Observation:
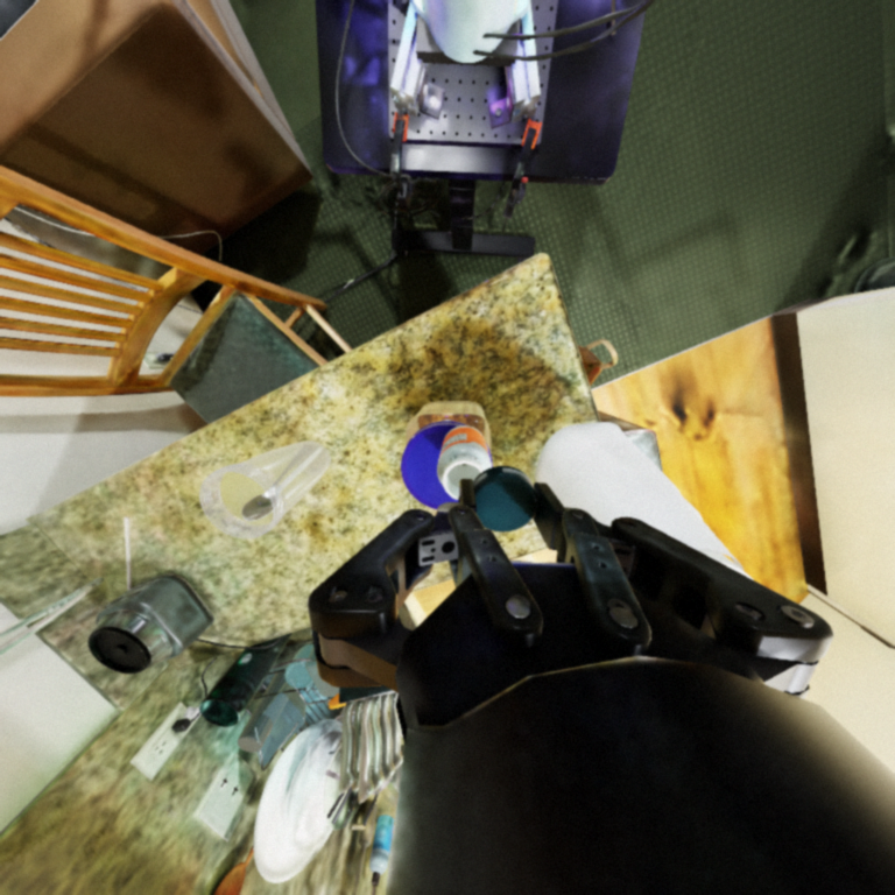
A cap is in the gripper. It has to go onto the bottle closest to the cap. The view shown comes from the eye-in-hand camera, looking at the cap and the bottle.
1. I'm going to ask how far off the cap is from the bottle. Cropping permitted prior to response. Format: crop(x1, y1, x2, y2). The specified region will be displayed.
crop(440, 400, 610, 570)
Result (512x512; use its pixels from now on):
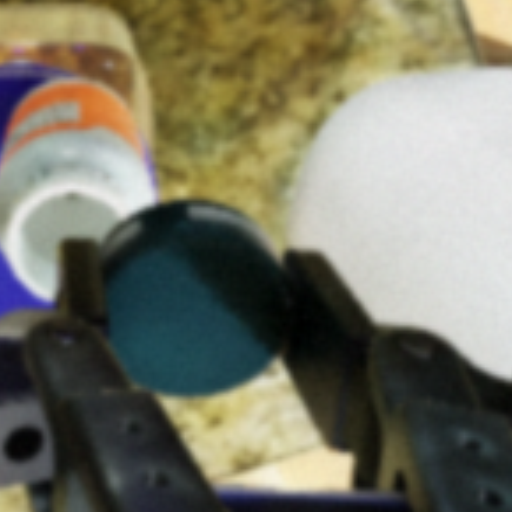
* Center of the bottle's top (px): (72,245)
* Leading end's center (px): (183,281)
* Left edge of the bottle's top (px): (6,253)
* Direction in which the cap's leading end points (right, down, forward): [0.04, -0.42, 0.91]
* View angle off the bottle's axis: 24°
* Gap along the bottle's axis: 56.0 mm
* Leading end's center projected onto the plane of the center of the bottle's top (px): (157,187)
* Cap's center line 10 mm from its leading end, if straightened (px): (190,304)
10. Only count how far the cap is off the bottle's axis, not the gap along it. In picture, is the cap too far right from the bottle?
Yes
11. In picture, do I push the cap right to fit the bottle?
No
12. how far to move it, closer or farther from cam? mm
farther, 14.2 mm
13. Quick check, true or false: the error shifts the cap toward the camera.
True
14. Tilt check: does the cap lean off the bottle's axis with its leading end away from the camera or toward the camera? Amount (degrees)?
Toward, 8°
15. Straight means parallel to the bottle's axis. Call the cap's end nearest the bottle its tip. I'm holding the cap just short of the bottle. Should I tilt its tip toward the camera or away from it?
Away from the camera.
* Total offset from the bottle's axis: 28.3 mm
